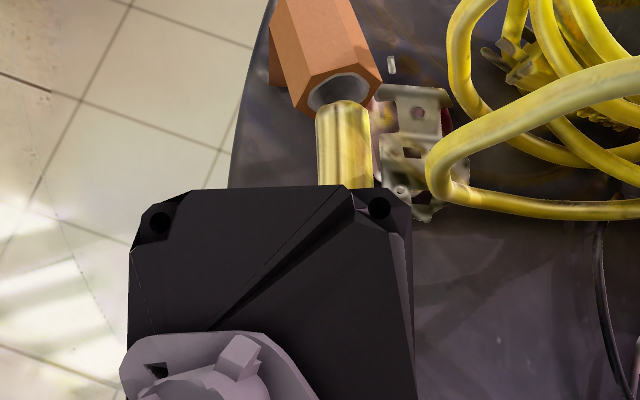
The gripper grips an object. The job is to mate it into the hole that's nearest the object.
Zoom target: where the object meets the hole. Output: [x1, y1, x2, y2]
[270, 50, 450, 230]
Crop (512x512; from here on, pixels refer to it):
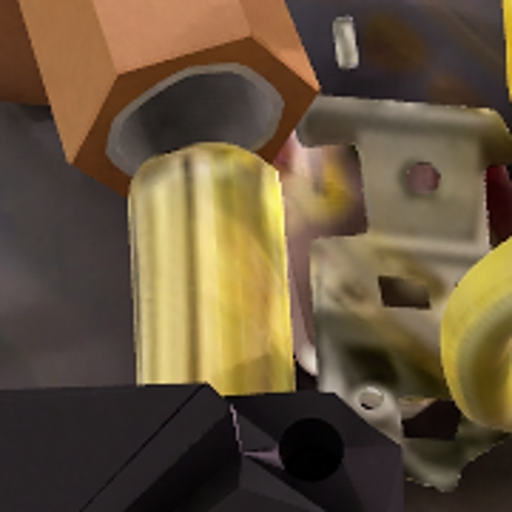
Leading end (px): (201, 151)
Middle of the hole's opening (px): (195, 128)
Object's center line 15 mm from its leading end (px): (209, 271)
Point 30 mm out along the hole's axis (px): (267, 329)
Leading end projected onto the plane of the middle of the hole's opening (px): (193, 127)
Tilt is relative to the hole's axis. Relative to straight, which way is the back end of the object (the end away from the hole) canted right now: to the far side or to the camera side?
Far side
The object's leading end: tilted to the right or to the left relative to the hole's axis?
Right
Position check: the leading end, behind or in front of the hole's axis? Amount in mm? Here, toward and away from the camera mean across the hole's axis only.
0 mm
